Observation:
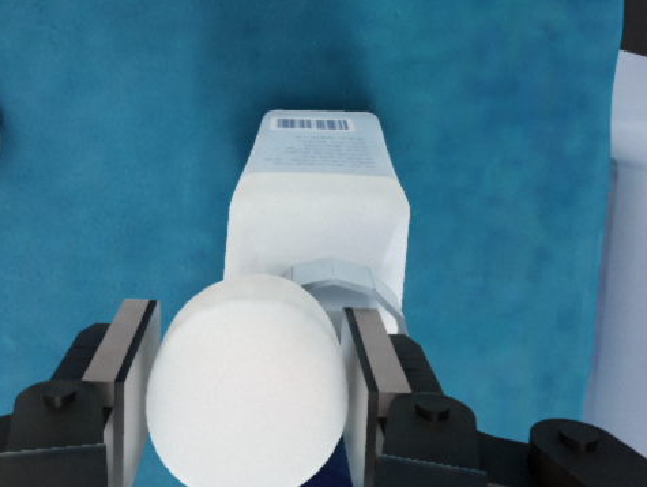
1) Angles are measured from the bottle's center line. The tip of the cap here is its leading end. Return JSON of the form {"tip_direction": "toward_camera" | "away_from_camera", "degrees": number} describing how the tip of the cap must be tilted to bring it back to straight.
{"tip_direction": "toward_camera", "degrees": 9.9}
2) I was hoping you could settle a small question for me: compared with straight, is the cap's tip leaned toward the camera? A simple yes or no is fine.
No
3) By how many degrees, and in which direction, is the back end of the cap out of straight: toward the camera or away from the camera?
9.9°, toward the camera
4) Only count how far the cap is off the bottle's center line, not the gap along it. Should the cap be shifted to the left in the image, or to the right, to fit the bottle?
It should be shifted to the right.
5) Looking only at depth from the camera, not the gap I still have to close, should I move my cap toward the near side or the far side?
Toward the far side.
